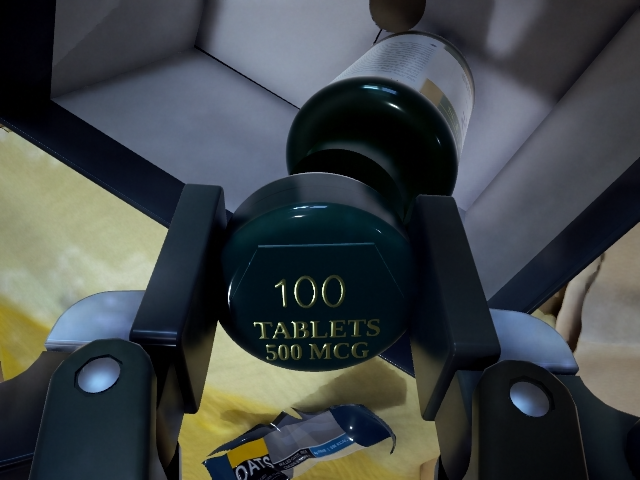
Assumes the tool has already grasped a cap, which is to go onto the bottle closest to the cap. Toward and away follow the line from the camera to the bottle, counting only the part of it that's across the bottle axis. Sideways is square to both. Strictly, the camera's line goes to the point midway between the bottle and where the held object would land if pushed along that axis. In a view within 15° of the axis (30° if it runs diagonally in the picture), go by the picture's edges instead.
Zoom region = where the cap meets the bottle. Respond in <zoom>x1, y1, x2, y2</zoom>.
<zoom>110, 90, 440, 420</zoom>
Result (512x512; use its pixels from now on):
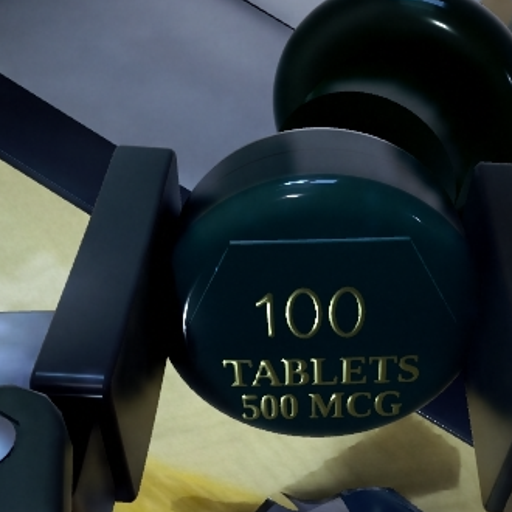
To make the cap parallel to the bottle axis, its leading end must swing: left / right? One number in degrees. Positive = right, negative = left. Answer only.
18.1
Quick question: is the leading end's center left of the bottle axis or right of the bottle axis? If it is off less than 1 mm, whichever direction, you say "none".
none
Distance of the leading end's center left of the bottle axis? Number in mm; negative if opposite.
-0.6
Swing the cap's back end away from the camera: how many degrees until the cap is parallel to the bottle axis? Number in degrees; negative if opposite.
10.6
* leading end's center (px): [318, 257]
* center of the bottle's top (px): [360, 182]
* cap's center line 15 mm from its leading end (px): [321, 327]
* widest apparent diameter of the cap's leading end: 288 px
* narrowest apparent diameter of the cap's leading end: 239 px
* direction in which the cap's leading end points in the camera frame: [-0.03, -0.53, 0.85]
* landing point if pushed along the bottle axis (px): [362, 185]
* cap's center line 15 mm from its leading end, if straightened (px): [277, 325]
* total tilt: 20.9 deg
